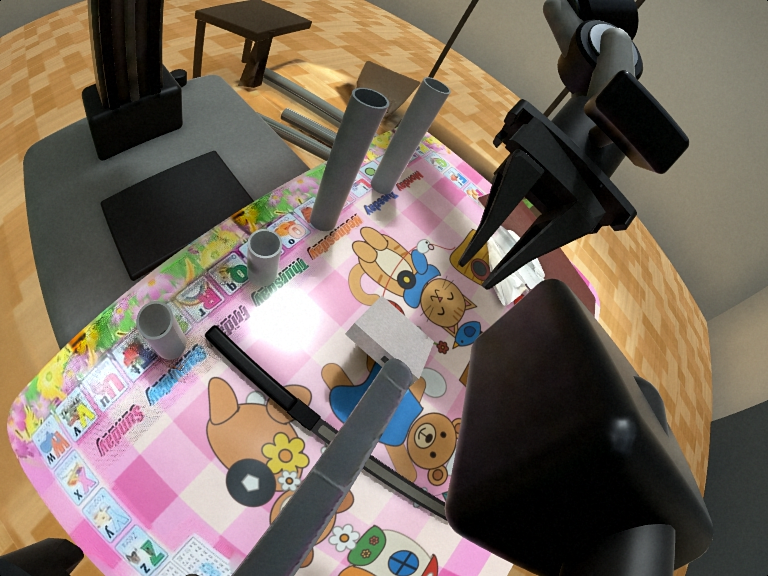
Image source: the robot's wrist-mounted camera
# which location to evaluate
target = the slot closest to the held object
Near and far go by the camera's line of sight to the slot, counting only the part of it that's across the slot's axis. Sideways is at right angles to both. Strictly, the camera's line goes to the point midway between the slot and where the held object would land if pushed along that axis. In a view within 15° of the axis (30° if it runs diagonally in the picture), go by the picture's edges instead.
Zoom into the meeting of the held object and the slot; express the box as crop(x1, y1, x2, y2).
crop(320, 320, 460, 460)
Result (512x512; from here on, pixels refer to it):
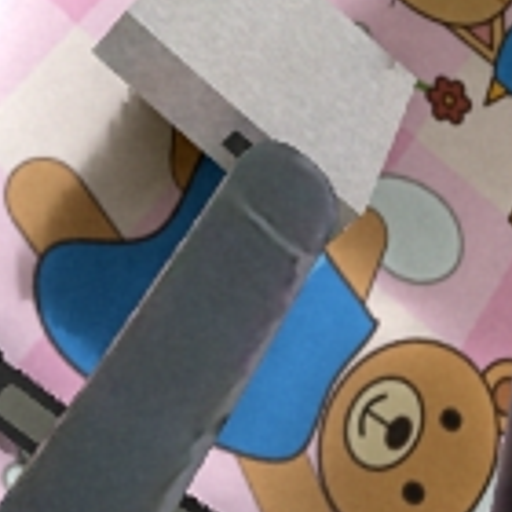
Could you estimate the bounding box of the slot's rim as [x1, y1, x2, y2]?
[220, 128, 325, 220]
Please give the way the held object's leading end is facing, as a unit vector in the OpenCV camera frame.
[0.42, -0.47, 0.78]
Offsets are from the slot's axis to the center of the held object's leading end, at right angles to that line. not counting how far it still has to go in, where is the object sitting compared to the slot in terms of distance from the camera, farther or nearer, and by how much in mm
nearer, 5.5 mm
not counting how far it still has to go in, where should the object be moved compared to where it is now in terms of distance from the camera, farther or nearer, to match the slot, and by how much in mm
farther, 5.5 mm
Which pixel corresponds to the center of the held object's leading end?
(305, 162)
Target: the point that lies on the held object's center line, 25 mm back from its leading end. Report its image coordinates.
(242, 268)
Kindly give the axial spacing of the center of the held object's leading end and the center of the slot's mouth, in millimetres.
0.4
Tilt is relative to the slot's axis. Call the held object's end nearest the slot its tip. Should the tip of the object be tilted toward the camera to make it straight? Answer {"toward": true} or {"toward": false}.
{"toward": false}
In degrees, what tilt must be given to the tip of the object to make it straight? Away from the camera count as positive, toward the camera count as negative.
+14°
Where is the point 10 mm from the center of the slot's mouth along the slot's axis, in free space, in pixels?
(254, 206)
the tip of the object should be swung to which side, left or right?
left
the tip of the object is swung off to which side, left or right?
right
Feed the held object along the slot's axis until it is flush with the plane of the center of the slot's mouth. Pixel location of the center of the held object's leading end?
(306, 161)
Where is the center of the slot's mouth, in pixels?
(272, 175)
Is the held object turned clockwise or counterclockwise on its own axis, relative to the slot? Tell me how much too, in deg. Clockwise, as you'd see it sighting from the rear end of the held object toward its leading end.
2° clockwise
